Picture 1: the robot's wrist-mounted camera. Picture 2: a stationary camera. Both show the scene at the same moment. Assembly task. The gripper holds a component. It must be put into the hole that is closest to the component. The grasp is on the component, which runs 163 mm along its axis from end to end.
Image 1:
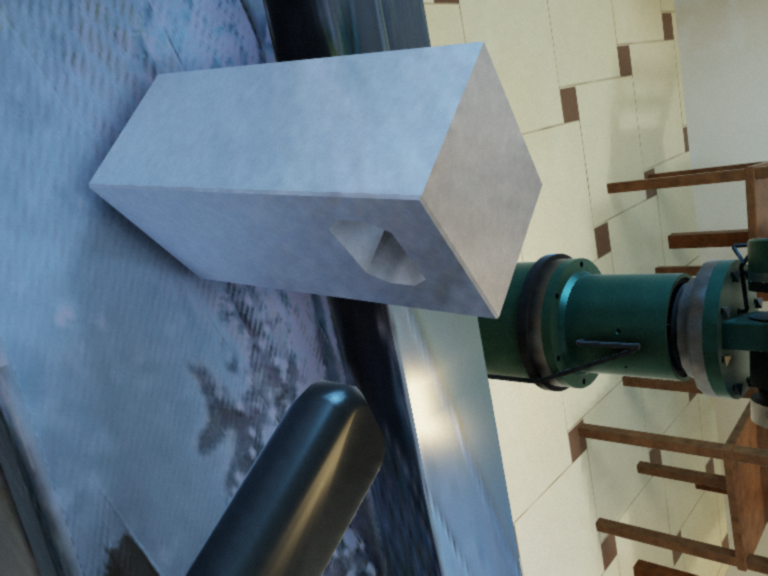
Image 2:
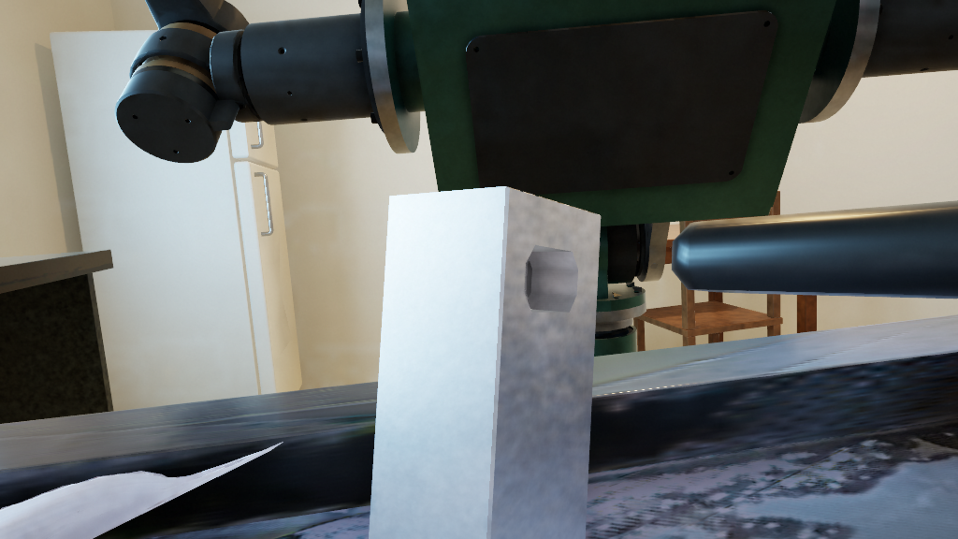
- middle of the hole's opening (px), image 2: [553, 280]
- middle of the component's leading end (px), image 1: [355, 402]
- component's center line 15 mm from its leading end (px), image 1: [305, 486]

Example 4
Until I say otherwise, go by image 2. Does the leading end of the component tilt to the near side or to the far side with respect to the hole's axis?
far side

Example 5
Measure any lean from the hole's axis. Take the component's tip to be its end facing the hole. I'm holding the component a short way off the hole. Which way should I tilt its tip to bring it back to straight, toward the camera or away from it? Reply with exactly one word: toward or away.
toward

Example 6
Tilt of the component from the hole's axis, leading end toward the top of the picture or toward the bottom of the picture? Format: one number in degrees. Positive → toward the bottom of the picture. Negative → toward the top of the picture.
1.5

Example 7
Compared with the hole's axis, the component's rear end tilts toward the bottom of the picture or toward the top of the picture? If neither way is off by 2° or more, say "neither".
neither

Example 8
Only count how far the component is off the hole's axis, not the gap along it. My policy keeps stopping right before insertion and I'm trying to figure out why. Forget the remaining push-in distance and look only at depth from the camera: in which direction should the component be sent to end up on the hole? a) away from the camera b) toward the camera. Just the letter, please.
b
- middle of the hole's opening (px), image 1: [378, 254]
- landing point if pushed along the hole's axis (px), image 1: [409, 267]
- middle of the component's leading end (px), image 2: [688, 259]
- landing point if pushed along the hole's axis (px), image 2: [562, 258]
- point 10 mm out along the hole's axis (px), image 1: [355, 307]
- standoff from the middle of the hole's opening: 24 mm
